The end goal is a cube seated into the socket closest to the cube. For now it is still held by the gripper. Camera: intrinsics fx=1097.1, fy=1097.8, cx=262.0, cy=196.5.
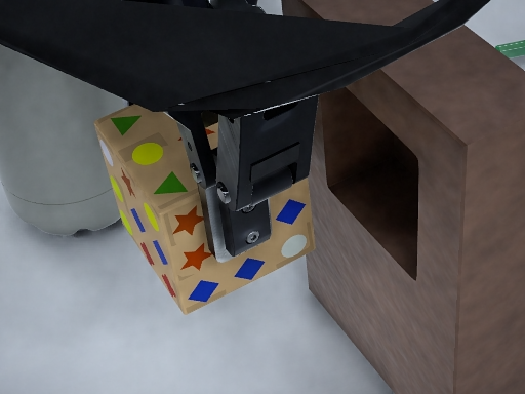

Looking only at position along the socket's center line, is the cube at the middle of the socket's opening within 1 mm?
no
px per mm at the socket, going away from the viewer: 1.1
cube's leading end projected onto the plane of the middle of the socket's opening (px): (321, 134)
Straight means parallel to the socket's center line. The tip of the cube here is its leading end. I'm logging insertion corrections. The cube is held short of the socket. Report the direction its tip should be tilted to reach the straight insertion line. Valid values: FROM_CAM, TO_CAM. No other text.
FROM_CAM
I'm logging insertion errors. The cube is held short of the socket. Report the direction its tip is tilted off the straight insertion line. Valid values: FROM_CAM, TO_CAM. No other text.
TO_CAM
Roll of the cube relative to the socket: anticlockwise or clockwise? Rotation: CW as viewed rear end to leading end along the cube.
clockwise
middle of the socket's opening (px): (368, 173)
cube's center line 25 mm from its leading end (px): (213, 184)
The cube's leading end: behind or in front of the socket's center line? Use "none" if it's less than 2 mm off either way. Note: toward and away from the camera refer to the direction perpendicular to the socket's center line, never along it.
behind
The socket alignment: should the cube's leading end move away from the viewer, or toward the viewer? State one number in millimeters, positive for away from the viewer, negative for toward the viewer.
-25
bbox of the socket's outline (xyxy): [317, 61, 418, 285]
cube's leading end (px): (274, 155)
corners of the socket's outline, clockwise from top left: (317, 61), (418, 155), (418, 285), (326, 187)
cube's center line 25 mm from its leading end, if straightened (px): (212, 182)
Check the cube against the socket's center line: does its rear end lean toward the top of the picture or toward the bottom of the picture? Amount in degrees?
1° down
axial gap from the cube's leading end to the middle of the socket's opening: 20 mm
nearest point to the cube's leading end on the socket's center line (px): (318, 196)
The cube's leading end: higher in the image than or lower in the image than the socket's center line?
higher
